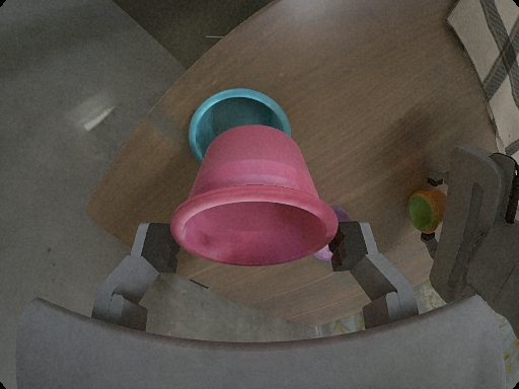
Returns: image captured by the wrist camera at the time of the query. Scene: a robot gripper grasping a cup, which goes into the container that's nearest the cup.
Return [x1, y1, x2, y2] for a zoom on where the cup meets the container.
[110, 20, 400, 310]
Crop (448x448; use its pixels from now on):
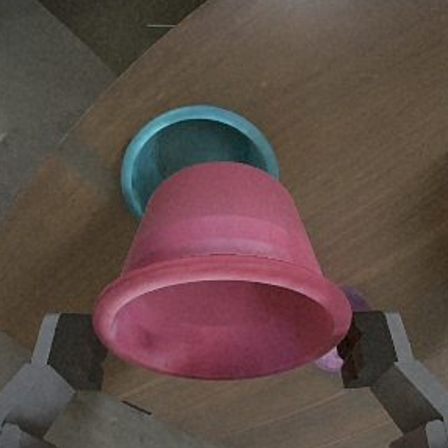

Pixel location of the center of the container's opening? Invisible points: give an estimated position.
(199, 185)

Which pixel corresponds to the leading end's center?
(220, 220)

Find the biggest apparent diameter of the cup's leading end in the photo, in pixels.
149 px

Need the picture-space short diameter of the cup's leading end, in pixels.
105 px

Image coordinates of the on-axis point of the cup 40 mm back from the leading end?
(221, 323)

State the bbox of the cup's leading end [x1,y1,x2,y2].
[146, 159, 295, 265]

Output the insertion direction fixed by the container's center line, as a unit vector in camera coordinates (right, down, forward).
[-0.04, -0.65, 0.76]

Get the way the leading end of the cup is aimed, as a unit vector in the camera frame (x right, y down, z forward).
[-0.02, -0.81, 0.59]

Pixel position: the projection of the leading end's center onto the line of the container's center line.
(194, 237)

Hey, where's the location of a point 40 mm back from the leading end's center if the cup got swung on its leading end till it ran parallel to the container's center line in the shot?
(223, 303)

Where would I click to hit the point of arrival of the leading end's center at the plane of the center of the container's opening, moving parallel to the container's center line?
(219, 171)

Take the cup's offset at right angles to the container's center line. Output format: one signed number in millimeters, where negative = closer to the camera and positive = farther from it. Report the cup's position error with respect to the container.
-8

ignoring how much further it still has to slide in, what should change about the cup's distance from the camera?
make it farther

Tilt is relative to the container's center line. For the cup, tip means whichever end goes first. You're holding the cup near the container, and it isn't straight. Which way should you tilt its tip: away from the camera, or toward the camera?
away

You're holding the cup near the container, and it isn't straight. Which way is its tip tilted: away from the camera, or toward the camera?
toward

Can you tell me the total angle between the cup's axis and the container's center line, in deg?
13°
